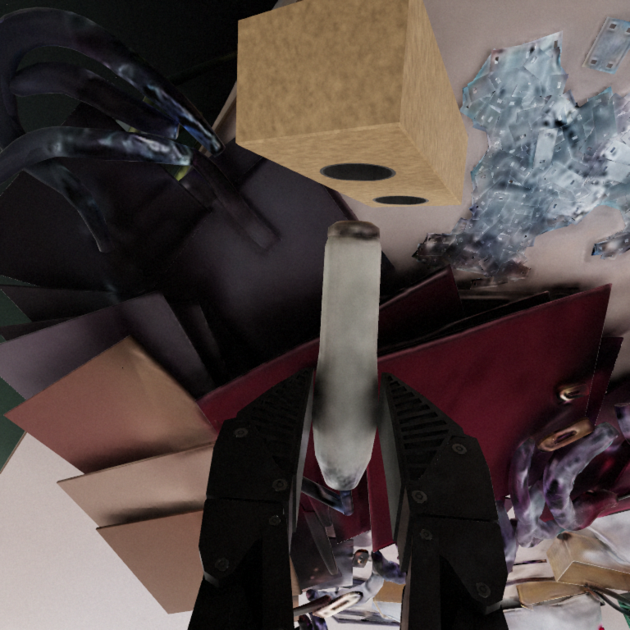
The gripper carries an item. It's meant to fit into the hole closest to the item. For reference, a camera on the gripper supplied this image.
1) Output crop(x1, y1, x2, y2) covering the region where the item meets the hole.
crop(200, 50, 570, 420)
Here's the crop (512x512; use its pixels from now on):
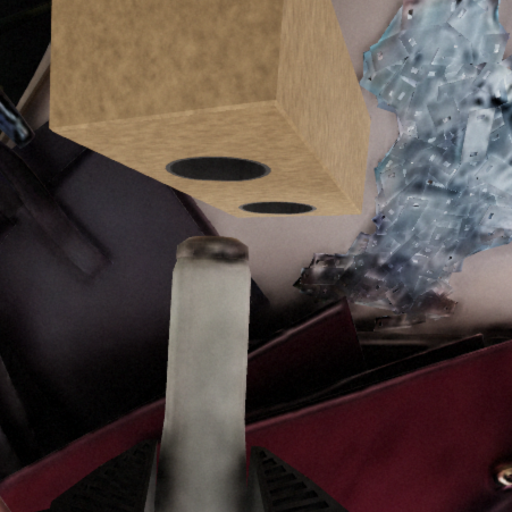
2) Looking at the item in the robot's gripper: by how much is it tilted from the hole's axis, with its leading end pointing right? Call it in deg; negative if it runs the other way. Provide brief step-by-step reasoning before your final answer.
Leading end at (213,239)
50 mm back along its center line: (205,392)
If it were straight, that would be at (203,391)
The difference has a component of 2.0 px right
At about 3.0 px/mm, that's 2.0 / 3.0 = 0.7 mm
Its rear end leans asin(0.7 / 50) = 1° that way, so its leading end points left
Answer: -1
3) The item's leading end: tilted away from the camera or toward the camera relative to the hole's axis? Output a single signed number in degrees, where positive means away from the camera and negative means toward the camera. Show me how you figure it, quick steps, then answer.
If it were straight, the item would be seen about 84° from end-on
It's seen about 83° from end-on
Its rear end leans 84 - 83 = 1° toward the camera, so its leading end points away from the camera
Answer: 1
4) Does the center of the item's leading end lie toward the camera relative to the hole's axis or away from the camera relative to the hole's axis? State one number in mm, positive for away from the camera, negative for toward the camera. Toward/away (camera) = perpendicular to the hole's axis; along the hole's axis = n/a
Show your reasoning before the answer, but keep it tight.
Leading end at (213,239), hole at (217,170)
Gap along the axis ≈ 19.8 mm
Pushed straight in, it lands at (217,175)
Its miss has a component of 5.0 px away from the camera
Scale that way ≈ 0.76 px/mm
Offset = 5.0 / 0.76 = 6.6 mm
Answer: 6.6
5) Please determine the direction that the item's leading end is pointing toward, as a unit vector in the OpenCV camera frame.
[0.04, -0.99, -0.12]
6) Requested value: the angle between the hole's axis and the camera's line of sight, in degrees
77°
